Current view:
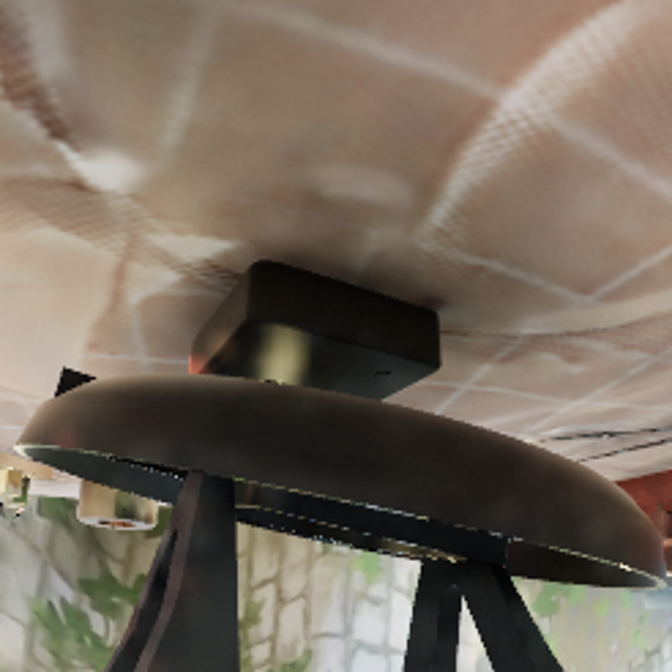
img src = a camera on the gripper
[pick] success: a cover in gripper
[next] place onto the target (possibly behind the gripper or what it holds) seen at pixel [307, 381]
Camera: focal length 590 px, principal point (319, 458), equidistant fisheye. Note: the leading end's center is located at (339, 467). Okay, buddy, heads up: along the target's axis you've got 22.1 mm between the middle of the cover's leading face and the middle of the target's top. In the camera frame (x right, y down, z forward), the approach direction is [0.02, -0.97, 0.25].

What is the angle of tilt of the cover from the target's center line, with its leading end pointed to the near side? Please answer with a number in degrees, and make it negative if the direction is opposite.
5

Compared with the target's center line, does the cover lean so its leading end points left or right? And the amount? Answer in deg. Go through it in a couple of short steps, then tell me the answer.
Leading end at (339, 467)
10 mm back along its center line: (329, 514)
If it were straight, that would be at (339, 515)
The difference has a component of 9.6 px left
At about 4.95 px/mm, that's 9.6 / 4.95 = 1.9 mm
Its rear end leans asin(1.9 / 10) = 11° that way, so its leading end points right
Answer: right, 11 degrees

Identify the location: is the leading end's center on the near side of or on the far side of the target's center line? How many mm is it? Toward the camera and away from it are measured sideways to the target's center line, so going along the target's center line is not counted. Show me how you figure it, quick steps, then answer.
Leading end at (339, 467), target at (307, 381)
Gap along the axis ≈ 22.1 mm
Pushed straight on, it lands at (340, 368)
Its miss has a component of 13.8 px to the near side
Scale that way ≈ 1.74 px/mm
Offset = 13.8 / 1.74 = 7.9 mm
Answer: near side, 7.9 mm

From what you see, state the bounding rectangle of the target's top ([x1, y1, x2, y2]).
[181, 315, 450, 424]

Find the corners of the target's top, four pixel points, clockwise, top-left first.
(251, 315), (450, 368), (342, 424), (181, 394)

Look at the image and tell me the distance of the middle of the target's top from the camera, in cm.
13.5 cm

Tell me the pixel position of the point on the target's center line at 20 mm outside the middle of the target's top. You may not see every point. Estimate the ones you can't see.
(304, 466)

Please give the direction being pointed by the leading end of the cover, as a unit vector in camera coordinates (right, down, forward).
[0.21, -0.96, 0.17]

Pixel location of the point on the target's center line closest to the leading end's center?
(304, 475)
